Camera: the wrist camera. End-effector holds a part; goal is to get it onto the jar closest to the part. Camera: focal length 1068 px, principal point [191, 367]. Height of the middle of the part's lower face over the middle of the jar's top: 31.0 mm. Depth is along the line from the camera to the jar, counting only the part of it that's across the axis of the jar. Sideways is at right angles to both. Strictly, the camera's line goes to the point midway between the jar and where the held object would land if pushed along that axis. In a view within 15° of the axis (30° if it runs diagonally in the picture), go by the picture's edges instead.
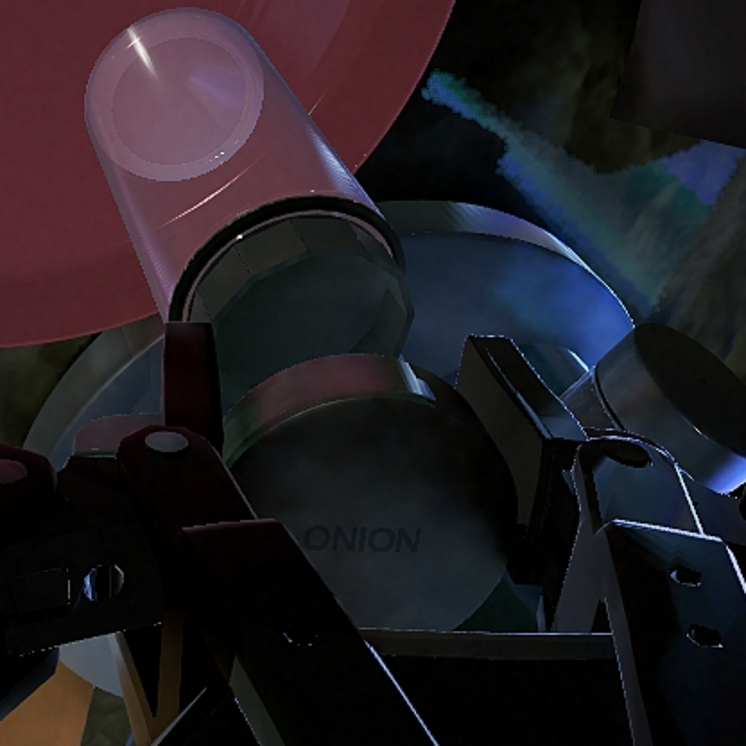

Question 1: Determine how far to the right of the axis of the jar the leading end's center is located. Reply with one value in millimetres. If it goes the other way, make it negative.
-6.0
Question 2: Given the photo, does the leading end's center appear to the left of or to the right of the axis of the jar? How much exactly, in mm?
6.0 mm left
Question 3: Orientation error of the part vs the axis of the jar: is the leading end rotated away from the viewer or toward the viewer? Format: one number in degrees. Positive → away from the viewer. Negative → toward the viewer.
21
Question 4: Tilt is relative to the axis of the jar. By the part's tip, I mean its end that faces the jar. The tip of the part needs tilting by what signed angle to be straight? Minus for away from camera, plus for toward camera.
+21°
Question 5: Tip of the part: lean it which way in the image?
Left
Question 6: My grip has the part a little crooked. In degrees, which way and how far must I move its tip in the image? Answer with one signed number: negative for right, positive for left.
4°
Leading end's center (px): [344, 489]
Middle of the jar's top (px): [309, 340]
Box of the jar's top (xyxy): [202, 248, 412, 422]
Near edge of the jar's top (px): [270, 264]
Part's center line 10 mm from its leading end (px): [357, 526]
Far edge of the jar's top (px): [342, 406]
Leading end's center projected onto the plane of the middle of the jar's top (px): [276, 355]
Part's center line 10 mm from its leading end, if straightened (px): [371, 541]
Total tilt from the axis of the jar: 22 deg
